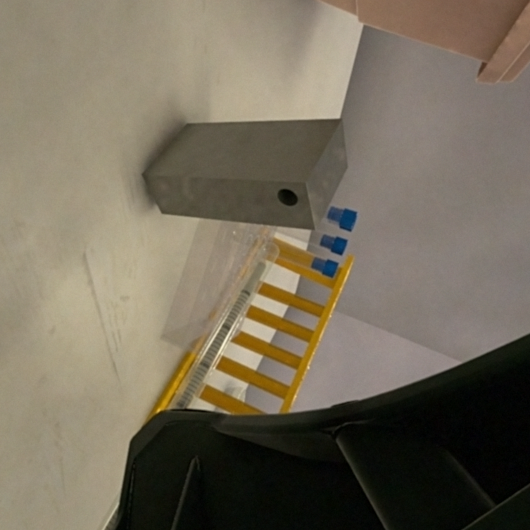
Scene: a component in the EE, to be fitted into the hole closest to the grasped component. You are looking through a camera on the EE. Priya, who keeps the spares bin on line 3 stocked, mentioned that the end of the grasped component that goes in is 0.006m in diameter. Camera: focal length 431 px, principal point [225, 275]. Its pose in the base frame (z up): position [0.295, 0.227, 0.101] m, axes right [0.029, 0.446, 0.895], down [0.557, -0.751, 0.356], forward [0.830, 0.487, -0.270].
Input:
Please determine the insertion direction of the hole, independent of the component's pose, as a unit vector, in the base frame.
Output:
[0.03, 1.00, 0.00]
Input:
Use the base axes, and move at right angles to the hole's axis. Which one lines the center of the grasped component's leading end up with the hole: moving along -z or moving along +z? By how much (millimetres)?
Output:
5.5 mm -z
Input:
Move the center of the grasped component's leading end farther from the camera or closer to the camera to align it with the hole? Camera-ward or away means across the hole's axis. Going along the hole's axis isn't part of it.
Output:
Farther
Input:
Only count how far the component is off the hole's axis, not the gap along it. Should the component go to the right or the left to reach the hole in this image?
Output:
The left
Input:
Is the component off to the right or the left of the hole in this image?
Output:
The right
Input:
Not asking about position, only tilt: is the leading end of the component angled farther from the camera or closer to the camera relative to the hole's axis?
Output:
Closer
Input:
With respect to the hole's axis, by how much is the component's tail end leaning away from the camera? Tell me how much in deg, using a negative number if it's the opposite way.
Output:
9
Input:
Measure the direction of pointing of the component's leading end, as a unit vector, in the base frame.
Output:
[-0.11, 0.99, 0.04]
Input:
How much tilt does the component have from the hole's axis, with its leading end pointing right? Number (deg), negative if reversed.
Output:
0
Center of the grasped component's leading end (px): [273, 245]
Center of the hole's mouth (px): [287, 197]
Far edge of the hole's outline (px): [283, 204]
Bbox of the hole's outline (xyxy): [277, 188, 298, 206]
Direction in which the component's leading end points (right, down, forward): [0.48, -0.79, 0.38]
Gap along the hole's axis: 27.9 mm
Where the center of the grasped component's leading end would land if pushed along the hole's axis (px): [303, 191]
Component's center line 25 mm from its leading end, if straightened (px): [240, 304]
